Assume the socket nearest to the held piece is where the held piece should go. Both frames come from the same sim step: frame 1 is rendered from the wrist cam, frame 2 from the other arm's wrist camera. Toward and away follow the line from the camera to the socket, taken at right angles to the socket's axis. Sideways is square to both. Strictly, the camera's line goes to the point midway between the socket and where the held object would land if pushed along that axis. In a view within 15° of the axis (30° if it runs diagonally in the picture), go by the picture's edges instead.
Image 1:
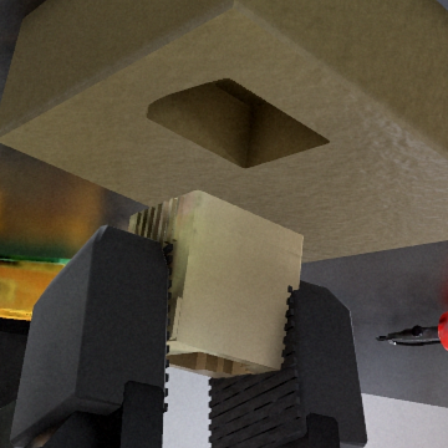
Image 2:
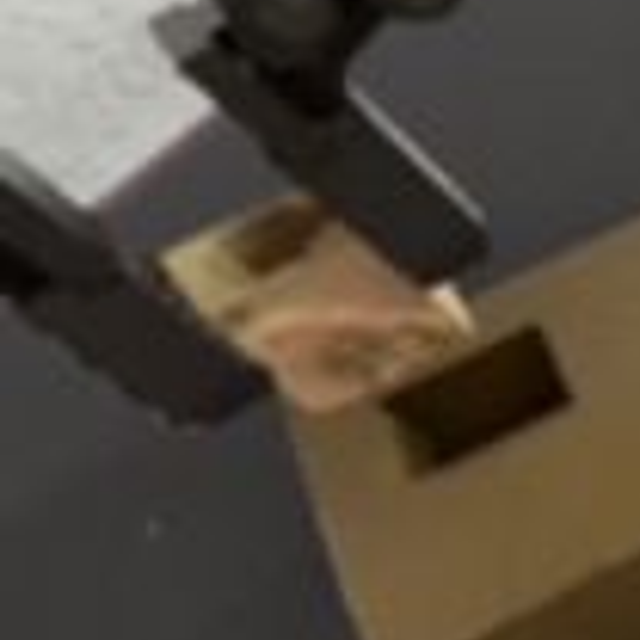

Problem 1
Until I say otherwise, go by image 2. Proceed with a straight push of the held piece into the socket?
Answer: No. Roll the held piece 3° clockwise, as seen from its back end. Then guide it straight in.
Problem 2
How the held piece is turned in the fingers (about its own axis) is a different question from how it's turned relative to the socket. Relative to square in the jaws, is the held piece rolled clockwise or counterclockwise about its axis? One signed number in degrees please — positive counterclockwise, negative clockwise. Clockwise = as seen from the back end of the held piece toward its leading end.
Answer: -9
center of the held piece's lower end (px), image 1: (214, 225)
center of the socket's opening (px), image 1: (233, 126)
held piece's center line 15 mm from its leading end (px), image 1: (197, 354)
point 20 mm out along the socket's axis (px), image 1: (210, 285)
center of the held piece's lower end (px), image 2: (377, 341)
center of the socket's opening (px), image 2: (465, 405)
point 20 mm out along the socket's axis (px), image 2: (329, 297)
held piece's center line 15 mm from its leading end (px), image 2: (265, 252)
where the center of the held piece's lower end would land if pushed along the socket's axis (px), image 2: (463, 409)
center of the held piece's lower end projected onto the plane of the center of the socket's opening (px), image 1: (229, 126)
